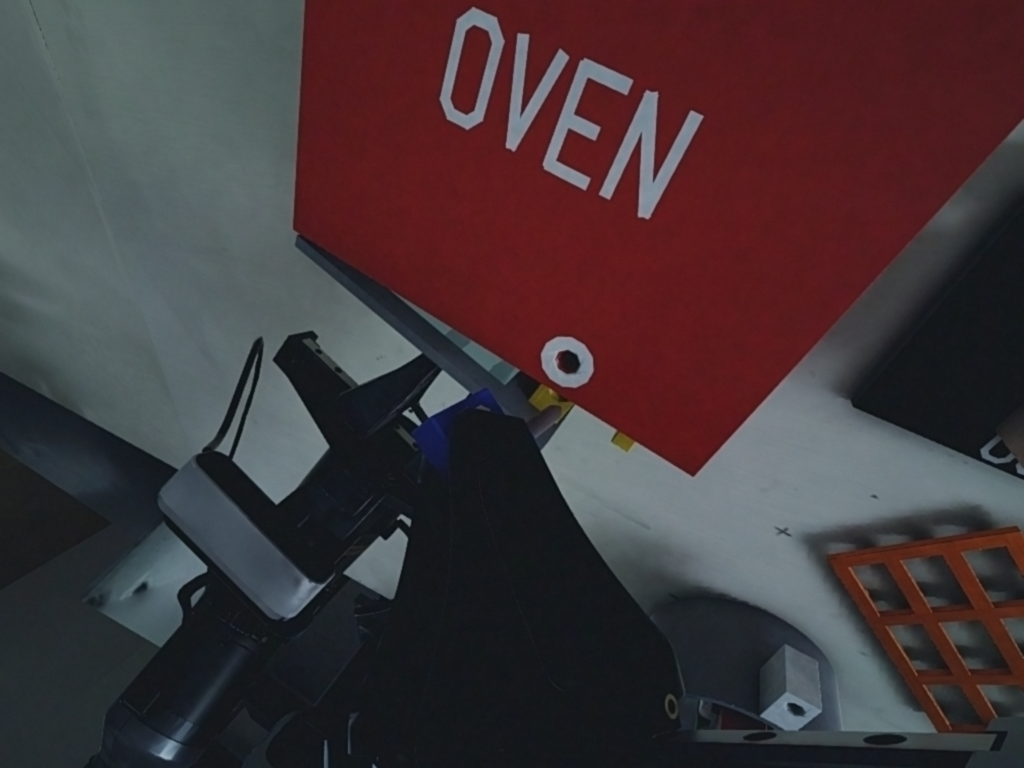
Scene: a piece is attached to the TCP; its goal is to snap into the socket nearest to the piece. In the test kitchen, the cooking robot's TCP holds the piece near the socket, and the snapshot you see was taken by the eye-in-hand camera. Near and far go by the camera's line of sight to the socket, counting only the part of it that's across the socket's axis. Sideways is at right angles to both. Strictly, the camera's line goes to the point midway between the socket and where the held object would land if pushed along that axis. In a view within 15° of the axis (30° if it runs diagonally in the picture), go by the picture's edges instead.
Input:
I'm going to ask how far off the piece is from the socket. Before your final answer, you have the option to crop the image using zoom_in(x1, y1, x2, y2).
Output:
zoom_in(510, 310, 640, 440)
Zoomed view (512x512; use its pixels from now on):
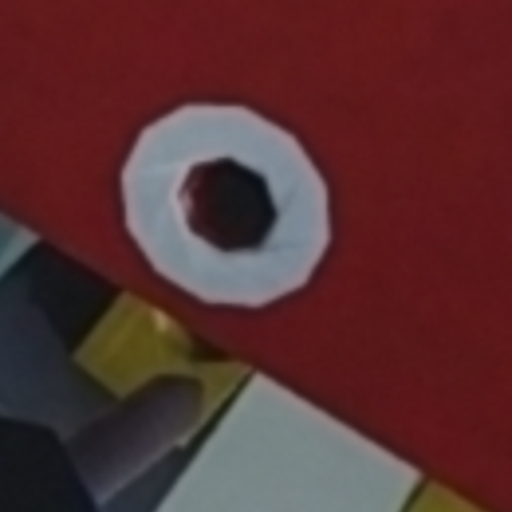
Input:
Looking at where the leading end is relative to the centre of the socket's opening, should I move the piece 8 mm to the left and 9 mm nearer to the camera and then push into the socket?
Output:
No. Tilt the piece's back end 9 degrees to the right and 2 degrees further from the camera, pivoting on its leading end. Then make that move, and slide it straight in.
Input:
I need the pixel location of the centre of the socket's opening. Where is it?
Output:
[223, 207]
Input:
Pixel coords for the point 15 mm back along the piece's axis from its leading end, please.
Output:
[112, 448]
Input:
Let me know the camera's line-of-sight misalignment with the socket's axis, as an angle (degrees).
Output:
31 degrees
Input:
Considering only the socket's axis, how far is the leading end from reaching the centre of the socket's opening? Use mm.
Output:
13 mm
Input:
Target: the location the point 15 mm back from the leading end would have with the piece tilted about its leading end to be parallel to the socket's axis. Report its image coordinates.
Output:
[130, 471]
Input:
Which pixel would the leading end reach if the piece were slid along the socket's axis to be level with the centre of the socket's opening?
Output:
[244, 323]
